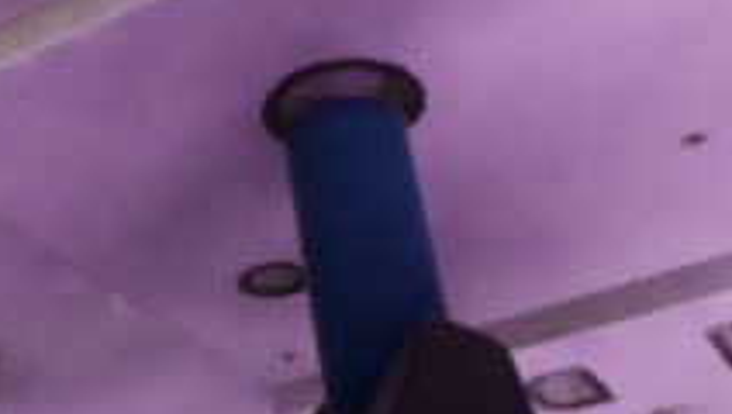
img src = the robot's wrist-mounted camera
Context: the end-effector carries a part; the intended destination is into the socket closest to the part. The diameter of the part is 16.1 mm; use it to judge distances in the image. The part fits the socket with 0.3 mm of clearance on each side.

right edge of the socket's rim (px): [407, 100]
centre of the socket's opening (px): [342, 108]
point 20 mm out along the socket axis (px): [359, 239]
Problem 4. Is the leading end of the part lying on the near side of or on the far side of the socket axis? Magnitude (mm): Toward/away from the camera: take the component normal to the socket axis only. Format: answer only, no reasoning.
near side, 1.8 mm
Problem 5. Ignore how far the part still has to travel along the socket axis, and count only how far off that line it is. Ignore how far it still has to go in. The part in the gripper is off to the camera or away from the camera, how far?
To the camera, 1.8 mm.
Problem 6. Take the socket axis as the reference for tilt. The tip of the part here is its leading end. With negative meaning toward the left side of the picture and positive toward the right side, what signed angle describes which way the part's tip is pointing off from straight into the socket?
-3°
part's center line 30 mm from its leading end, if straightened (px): [370, 342]
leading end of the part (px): [343, 131]
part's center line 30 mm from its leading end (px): [384, 338]
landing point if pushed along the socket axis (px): [339, 101]
